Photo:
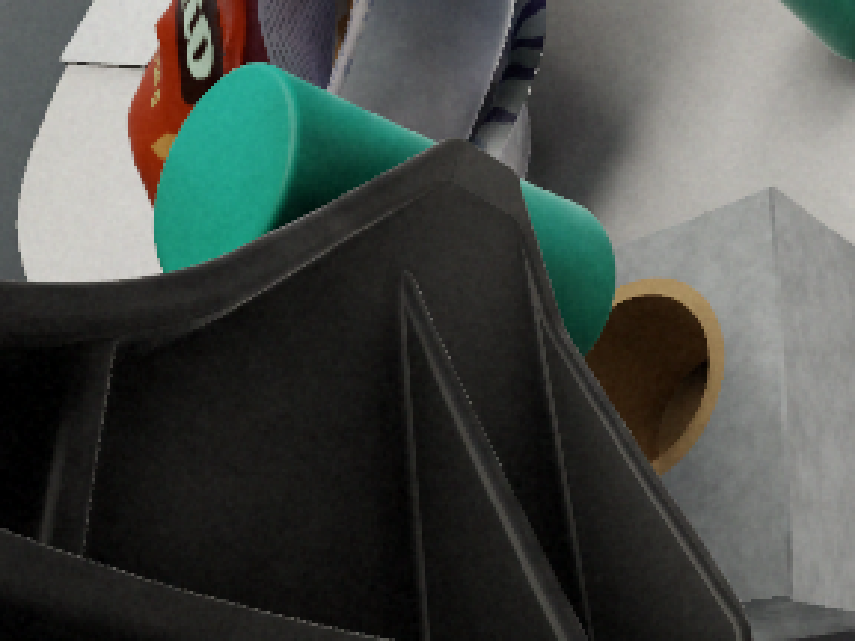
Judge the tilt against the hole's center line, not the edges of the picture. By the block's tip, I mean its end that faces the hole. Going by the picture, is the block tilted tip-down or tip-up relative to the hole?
tip-up
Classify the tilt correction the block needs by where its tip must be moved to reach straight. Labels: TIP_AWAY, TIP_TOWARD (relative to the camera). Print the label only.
TIP_TOWARD
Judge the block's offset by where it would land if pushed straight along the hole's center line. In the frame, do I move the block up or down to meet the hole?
down
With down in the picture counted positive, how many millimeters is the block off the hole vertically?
-7 mm
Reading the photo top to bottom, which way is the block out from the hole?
Toward the top
